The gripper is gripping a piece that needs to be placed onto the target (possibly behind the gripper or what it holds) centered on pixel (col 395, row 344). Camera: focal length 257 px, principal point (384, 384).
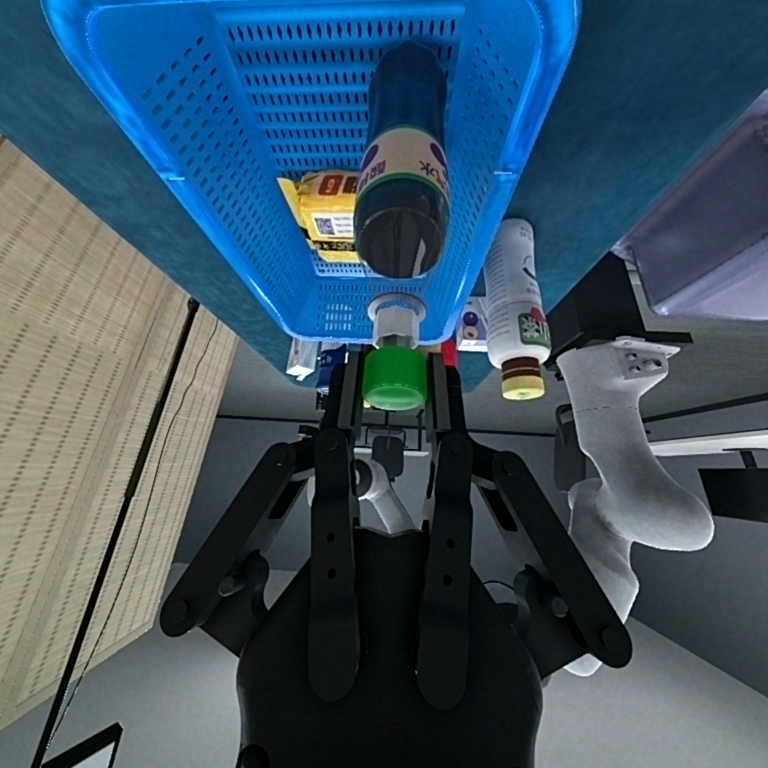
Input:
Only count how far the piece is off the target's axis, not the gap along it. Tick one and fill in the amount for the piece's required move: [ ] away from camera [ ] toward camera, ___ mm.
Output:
Away from camera, 8 mm
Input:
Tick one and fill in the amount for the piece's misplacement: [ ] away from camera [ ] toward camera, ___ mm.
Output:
Toward camera, 8 mm
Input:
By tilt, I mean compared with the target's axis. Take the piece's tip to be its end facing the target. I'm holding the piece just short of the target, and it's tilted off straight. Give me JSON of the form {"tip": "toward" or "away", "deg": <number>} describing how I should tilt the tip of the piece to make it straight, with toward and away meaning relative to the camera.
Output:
{"tip": "toward", "deg": 9.1}
